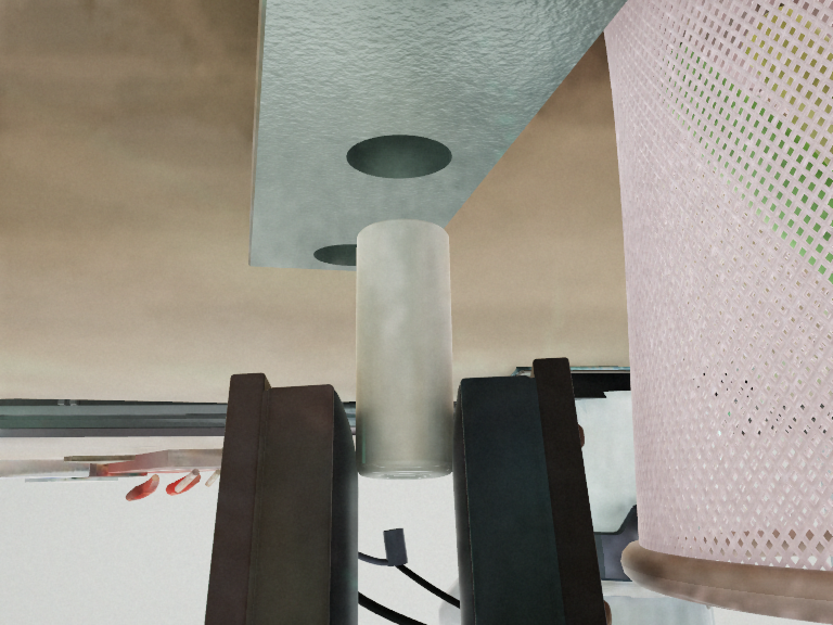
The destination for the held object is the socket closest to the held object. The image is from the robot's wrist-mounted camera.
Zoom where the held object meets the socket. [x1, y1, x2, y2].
[170, 70, 680, 580]
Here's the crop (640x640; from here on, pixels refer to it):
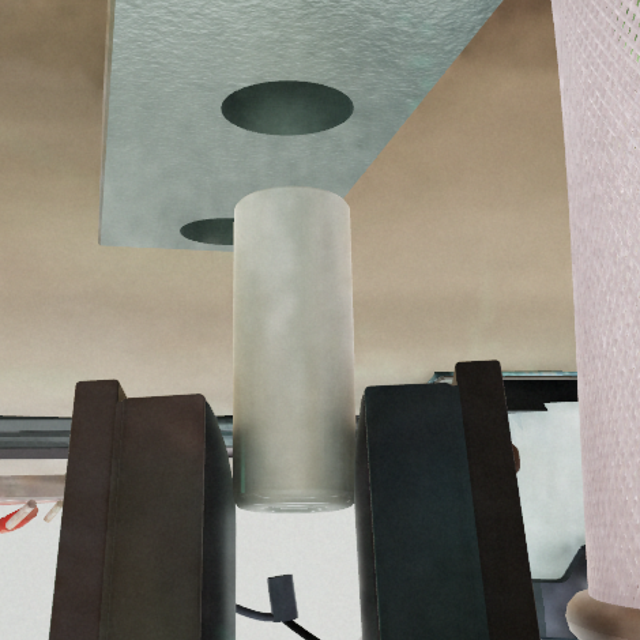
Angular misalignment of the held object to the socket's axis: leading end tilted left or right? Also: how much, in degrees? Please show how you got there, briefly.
Leading end at (292, 209)
30 mm back along its center line: (294, 434)
If it were straight, that would be at (294, 437)
The difference has a component of 0.1 px left
At about 8.07 px/mm, that's 0.1 / 8.07 = 0.0 mm
Its tail end leans asin(0.0 / 30) = 0° that way
So: 0°
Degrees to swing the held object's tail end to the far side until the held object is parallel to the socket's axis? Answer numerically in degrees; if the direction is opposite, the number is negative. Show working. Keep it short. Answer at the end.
Leading end at (292, 209)
30 mm back along its center line: (294, 434)
If it were straight, that would be at (294, 437)
The difference has a component of 1.8 px to the near side
At about 0.67 px/mm, that's 1.8 / 0.67 = 2.7 mm
Its tail end leans asin(2.7 / 30) = 5° that way, so its leading end points to the far side
So: 5
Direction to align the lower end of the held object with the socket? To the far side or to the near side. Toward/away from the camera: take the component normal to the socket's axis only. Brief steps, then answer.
Leading end at (292, 209), socket at (287, 109)
Gap along the axis ≈ 13.3 mm
Pushed straight in, it lands at (290, 115)
Its miss has a component of 5.2 px to the far side
Scale that way ≈ 3.05 px/mm
Offset = 5.2 / 3.05 = 1.7 mm
So: Near side
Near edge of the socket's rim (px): (287, 80)
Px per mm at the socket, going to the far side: 3.1
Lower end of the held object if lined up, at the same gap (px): (288, 205)
